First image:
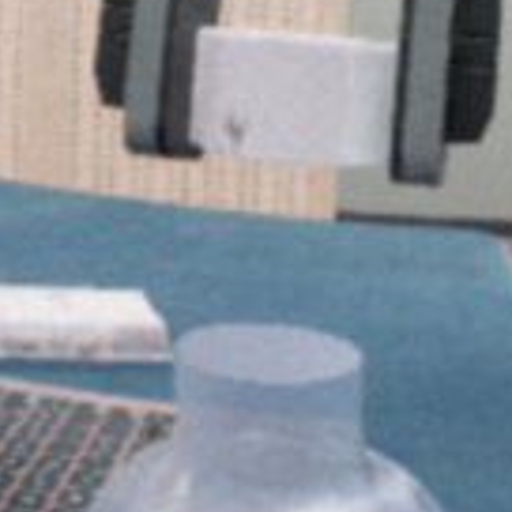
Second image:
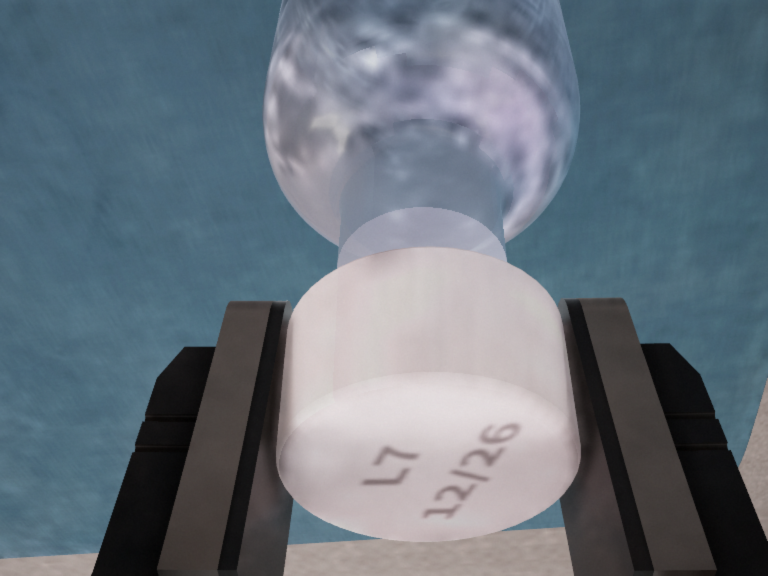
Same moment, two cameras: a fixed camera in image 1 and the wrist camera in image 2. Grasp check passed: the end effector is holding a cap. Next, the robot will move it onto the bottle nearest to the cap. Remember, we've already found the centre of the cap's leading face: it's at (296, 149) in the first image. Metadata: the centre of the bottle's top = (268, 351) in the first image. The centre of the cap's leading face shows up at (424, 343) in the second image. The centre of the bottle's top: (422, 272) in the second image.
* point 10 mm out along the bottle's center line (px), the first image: (270, 283)
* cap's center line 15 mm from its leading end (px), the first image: (302, 51)
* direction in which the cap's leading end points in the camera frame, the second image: [0.00, -0.73, 0.68]
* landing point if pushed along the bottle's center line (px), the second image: (420, 193)
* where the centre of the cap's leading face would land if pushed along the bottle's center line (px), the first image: (289, 321)
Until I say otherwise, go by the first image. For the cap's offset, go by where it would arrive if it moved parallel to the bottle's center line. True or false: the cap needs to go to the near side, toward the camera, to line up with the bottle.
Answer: True
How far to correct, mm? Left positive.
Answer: 2.9 mm
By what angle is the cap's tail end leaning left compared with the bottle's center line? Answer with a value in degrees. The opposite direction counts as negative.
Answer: 0
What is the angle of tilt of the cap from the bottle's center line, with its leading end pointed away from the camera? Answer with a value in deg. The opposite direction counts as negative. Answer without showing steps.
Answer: 1
